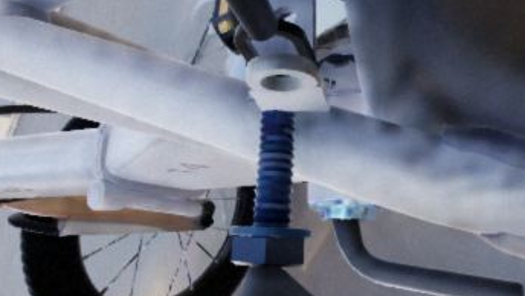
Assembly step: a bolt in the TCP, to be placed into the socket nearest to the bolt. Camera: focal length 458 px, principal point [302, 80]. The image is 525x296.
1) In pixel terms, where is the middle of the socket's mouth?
[281, 83]

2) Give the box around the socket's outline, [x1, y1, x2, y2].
[260, 74, 302, 91]

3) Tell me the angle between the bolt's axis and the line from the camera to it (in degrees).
75

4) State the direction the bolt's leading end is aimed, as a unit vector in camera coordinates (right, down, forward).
[0.04, -0.95, 0.32]

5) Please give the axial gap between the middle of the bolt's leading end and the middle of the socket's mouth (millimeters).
6.3

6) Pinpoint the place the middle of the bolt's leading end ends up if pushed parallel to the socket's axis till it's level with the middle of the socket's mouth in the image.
[280, 78]

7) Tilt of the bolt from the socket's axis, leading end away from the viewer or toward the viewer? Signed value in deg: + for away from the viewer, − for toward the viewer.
-5

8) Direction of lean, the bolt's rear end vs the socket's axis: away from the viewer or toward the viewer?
away

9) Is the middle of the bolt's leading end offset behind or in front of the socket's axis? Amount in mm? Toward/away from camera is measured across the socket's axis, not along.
2.3 mm in front

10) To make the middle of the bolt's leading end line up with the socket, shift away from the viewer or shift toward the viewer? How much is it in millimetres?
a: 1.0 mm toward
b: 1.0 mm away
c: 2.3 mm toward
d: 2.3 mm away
d
